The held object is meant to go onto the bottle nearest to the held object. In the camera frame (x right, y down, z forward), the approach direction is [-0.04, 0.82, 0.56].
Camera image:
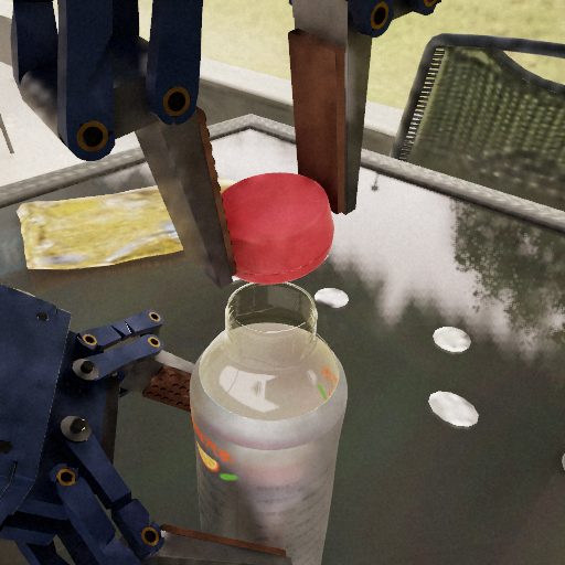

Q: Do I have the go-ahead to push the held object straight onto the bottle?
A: No. Swing the held object's upper end 9° right and 9° farther from the camera, pivoting on its bottom. Shift the held object 1 mm left and 7 mm closer to the camera. Then push it straight on.

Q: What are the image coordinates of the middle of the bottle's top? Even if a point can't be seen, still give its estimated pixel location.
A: (271,304)

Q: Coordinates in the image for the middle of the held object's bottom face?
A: (275,247)

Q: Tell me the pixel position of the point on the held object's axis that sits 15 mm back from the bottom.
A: (269,210)

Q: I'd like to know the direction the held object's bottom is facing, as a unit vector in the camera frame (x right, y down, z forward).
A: [0.12, 0.72, 0.68]

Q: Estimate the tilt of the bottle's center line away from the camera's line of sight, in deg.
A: 53°

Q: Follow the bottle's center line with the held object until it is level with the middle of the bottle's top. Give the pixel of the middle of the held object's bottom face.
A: (274,291)

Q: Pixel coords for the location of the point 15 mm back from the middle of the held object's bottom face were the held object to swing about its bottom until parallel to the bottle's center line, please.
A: (277,206)
